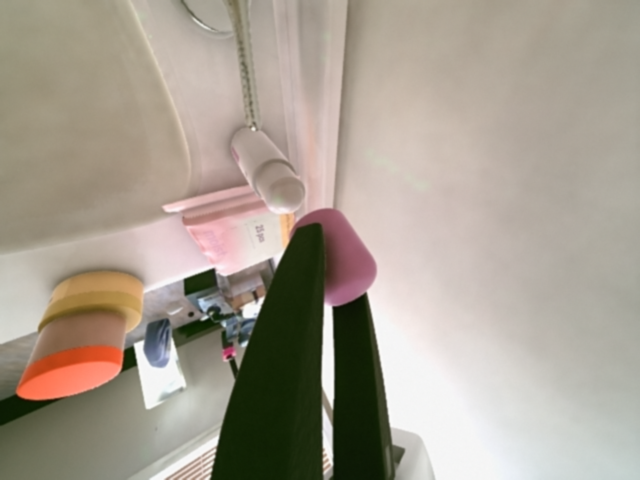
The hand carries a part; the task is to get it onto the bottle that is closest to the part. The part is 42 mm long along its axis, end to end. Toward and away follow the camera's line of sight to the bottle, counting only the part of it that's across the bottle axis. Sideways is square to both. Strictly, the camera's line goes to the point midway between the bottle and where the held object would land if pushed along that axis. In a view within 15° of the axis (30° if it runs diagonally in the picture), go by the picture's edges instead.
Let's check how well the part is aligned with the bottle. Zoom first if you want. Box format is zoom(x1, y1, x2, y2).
zoom(270, 190, 380, 300)
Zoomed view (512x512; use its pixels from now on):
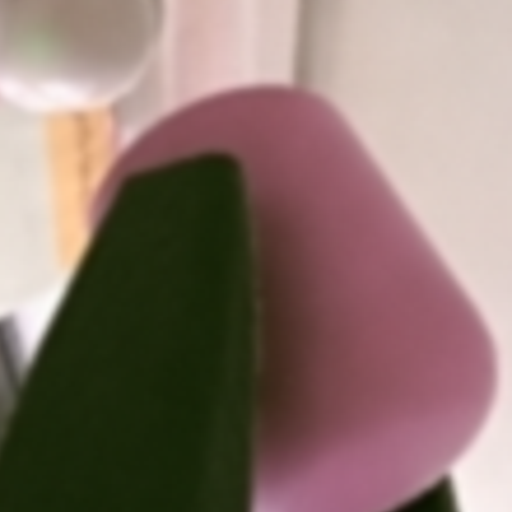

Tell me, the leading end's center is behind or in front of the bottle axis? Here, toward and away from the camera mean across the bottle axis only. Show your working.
Leading end at (226, 199), bottle at (104, 70)
Gap along the axis ≈ 31.5 mm
Pushed straight on, it lands at (128, 67)
Its miss has a component of 11.3 px away from the viewer
Scale that way ≈ 5.25 px/mm
Offset = 11.3 / 5.25 = 2.2 mm
So: Behind

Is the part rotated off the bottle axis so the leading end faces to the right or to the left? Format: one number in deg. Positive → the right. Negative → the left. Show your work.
Leading end at (226, 199)
30 mm back along its center line: (327, 387)
If it were straight, that would be at (354, 371)
The difference has a component of 31.9 px to the left
At about 9.23 px/mm, that's 31.9 / 9.23 = 3.5 mm
Its tail end leans asin(3.5 / 30) = 7° that way, so its leading end points to the right
So: +7
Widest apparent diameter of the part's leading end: 289 px
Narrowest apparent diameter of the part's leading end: 184 px
